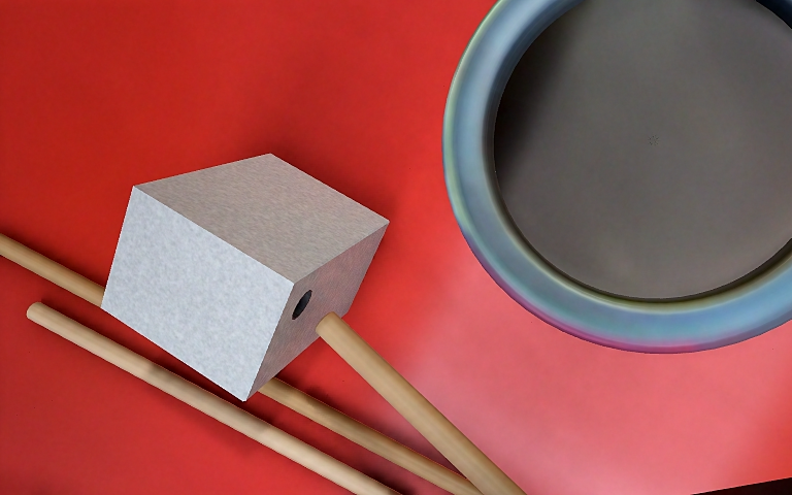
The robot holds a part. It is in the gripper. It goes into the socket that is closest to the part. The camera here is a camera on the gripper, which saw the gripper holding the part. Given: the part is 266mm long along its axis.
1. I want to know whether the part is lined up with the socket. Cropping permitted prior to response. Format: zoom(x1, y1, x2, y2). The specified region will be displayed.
zoom(270, 260, 430, 420)
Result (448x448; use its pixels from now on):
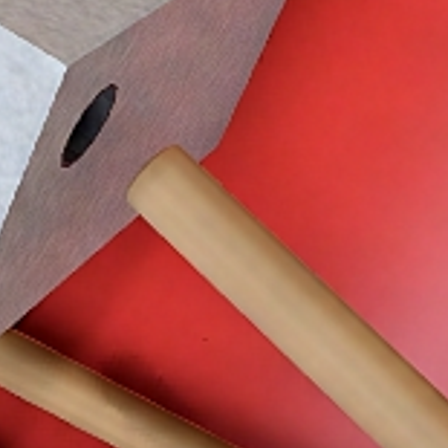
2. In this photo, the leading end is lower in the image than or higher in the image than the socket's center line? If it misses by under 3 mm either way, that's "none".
none
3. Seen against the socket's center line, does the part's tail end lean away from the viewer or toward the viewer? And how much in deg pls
2 degrees toward
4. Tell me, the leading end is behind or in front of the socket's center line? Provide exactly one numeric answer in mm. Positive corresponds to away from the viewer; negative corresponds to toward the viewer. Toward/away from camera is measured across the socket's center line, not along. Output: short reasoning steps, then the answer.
Leading end at (150,170), socket at (89,125)
Gap along the axis ≈ 5.6 mm
Pushed straight in, it lands at (97,138)
Its miss has a component of 13.4 px away from the viewer
Scale that way ≈ 2.92 px/mm
Offset = 13.4 / 2.92 = 4.6 mm
Answer: +4.6
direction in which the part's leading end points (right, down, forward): [-0.73, -0.64, 0.24]
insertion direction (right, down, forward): [-0.85, -0.49, 0.18]
